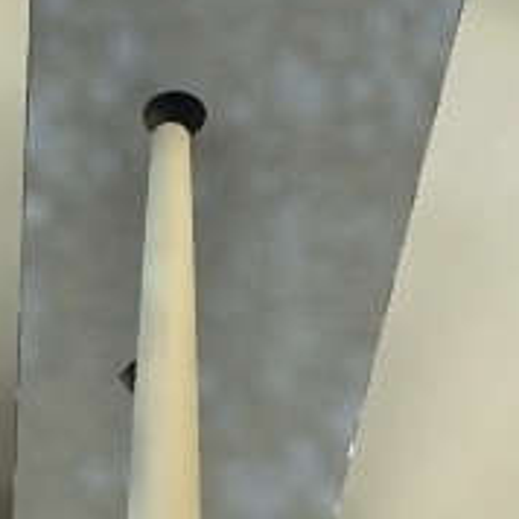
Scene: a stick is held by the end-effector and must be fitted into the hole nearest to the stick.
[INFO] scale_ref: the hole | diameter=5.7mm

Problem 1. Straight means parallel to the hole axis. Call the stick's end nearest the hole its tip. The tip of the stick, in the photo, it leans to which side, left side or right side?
right

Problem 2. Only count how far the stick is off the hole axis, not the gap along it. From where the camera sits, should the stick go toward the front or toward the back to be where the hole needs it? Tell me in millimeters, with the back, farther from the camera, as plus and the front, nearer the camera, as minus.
-2.0 mm

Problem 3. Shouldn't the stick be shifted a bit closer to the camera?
Yes

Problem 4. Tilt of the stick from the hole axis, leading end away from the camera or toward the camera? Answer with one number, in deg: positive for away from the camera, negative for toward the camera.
+0.9
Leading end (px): [170, 134]
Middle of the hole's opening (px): [174, 115]
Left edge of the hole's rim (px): [142, 116]
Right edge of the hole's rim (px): [206, 114]
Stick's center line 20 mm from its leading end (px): [167, 290]
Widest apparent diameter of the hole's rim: 64 px
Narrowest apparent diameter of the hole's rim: 49 px
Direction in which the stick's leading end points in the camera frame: [0.09, -0.66, 0.75]

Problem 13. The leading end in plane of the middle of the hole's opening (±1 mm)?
Yes
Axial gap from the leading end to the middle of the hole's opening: 0.2 mm
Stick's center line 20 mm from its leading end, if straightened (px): [174, 293]
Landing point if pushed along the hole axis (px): [170, 133]
